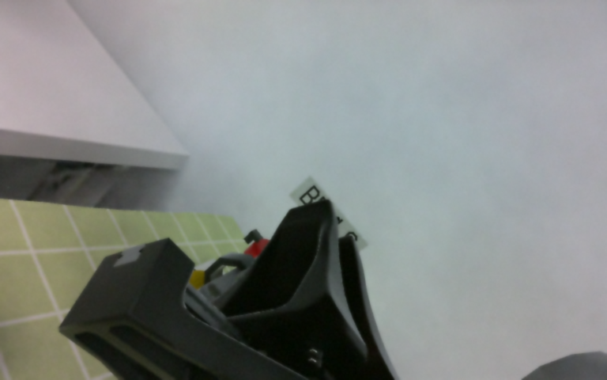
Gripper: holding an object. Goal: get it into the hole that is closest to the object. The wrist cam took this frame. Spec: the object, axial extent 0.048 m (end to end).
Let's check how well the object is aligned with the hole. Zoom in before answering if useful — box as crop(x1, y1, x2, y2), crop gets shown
crop(180, 230, 280, 330)
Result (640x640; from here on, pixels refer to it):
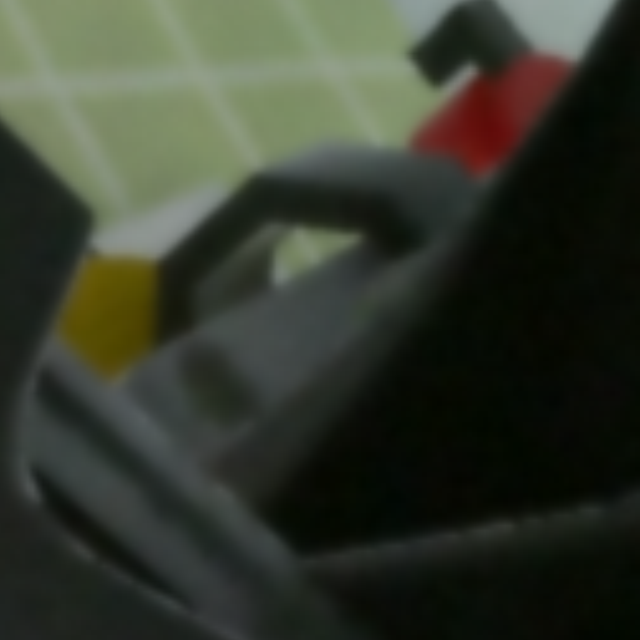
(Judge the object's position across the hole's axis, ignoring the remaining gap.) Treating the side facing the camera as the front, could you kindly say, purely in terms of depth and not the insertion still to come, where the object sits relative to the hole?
Behind it
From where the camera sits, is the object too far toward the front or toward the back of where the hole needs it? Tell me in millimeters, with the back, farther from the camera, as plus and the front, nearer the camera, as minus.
+2.3 mm
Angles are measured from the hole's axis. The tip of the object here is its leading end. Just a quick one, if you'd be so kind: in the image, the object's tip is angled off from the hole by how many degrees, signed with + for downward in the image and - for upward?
-15°
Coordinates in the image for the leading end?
(353, 321)
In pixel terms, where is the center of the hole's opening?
(220, 386)
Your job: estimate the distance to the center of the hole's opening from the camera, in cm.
19.2 cm
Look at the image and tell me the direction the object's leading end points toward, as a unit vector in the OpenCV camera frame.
[-0.88, 0.44, 0.20]
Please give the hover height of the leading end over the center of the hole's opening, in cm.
1.00
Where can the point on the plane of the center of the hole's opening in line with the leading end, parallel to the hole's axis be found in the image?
(259, 404)
